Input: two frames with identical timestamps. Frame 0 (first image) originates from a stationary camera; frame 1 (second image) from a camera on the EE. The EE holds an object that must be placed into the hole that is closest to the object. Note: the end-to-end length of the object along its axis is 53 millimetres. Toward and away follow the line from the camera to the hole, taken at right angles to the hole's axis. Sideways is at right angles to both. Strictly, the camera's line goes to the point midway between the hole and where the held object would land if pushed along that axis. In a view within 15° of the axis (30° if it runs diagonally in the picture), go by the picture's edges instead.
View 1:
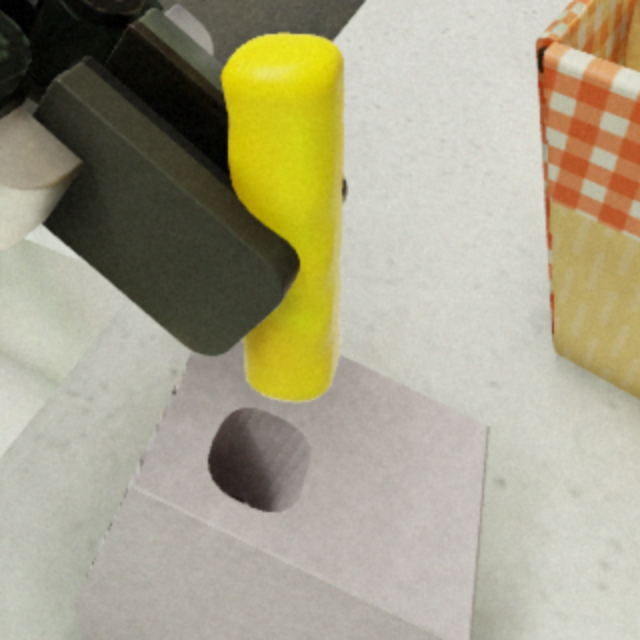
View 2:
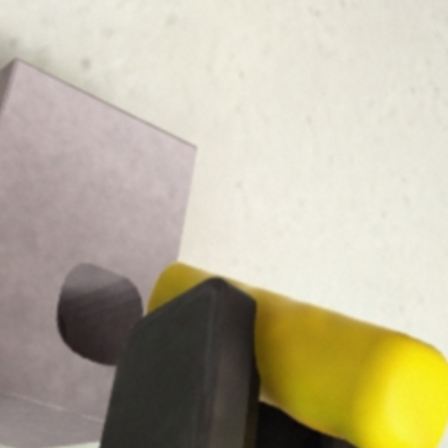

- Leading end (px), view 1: x=294, y=374
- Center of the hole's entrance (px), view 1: x=261, y=458
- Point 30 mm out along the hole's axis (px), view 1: x=330, y=351
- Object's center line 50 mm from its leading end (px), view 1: x=283, y=70
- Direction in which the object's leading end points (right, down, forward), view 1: [0.03, 0.85, 0.52]
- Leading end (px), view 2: x=177, y=305
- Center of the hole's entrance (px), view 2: x=101, y=313
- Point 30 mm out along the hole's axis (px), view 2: x=209, y=278
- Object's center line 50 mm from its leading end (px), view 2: x=401, y=400
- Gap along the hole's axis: 22.4 mm
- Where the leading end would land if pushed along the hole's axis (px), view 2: x=99, y=329
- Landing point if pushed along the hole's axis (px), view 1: x=245, y=452

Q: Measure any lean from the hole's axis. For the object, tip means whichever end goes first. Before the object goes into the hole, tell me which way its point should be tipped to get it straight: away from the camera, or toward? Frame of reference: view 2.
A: Toward

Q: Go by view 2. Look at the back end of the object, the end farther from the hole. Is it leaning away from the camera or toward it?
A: Toward it

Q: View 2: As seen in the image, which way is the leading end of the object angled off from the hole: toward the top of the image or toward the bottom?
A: top

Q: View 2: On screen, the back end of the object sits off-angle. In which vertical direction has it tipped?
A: Down

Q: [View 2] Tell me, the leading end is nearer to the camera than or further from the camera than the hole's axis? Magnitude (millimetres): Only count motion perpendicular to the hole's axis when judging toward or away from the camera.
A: Nearer, 1.3 mm

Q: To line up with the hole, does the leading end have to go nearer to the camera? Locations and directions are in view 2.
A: No

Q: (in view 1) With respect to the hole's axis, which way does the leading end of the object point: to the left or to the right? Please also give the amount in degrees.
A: Right, 22°

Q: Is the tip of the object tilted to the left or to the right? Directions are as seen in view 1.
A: The tip is tilted to the right.
